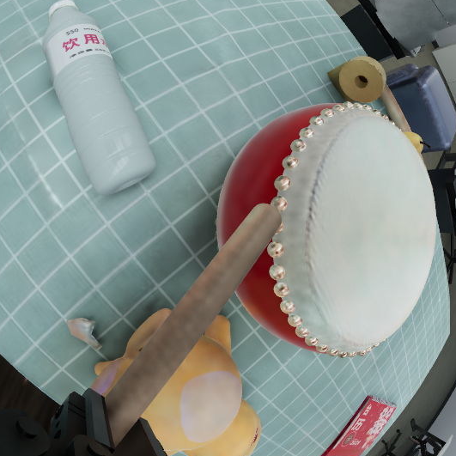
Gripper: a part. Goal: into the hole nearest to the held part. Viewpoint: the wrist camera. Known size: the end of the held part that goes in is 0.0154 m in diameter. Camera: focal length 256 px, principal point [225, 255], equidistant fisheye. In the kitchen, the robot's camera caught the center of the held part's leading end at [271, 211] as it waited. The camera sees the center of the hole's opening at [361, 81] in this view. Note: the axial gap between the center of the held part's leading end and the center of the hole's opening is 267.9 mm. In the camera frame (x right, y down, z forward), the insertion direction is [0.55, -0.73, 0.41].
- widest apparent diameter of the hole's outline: 14 px
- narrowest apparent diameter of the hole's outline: 12 px
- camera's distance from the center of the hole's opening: 36.0 cm
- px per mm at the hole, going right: 0.8
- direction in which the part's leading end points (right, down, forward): [0.57, -0.74, 0.36]
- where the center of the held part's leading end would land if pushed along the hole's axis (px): [364, 80]
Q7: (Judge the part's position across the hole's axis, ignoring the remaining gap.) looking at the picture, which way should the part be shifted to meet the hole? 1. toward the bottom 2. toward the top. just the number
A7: 1
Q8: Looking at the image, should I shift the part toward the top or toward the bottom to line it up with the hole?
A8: Shift it toward the bottom of the image.
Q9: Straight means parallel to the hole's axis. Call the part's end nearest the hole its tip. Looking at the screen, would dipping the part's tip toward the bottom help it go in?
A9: Yes
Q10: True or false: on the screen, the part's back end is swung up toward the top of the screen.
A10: False
